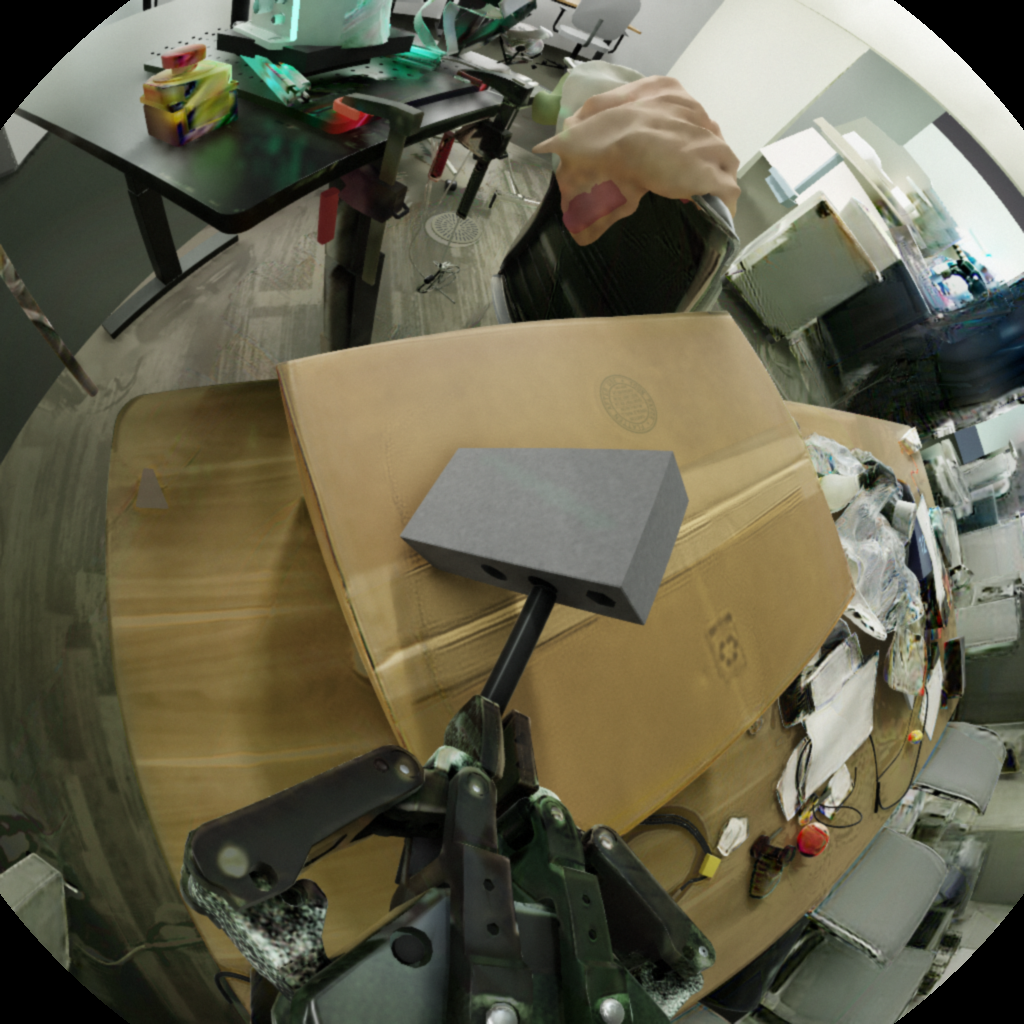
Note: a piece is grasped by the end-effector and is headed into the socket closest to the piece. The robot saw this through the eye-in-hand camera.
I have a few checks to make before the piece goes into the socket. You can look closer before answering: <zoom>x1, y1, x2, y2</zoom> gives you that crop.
<zoom>470, 550, 590, 670</zoom>
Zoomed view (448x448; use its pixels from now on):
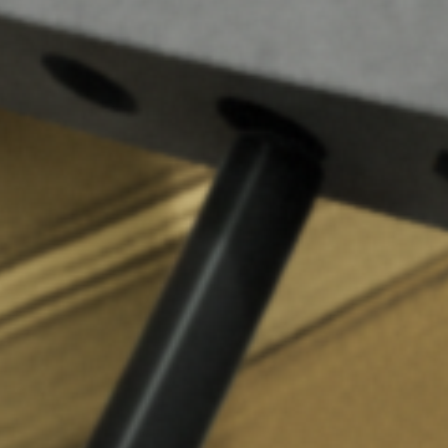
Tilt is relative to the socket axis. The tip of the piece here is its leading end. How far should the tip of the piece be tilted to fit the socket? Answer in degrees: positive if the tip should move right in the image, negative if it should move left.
+2°
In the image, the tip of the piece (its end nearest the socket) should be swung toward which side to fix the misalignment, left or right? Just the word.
right
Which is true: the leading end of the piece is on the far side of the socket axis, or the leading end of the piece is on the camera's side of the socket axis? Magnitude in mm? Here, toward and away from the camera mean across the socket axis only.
far side, 1.6 mm
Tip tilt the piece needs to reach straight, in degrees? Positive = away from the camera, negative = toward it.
-4°
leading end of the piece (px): [284, 149]
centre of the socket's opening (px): [271, 130]
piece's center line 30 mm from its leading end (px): [165, 404]
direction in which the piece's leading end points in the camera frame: [0.42, -0.78, 0.47]
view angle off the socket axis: 73 degrees
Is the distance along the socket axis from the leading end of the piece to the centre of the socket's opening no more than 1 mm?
yes
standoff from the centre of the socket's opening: 0.7 mm
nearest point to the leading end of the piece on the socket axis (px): [268, 136]
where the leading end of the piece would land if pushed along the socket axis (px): [287, 143]
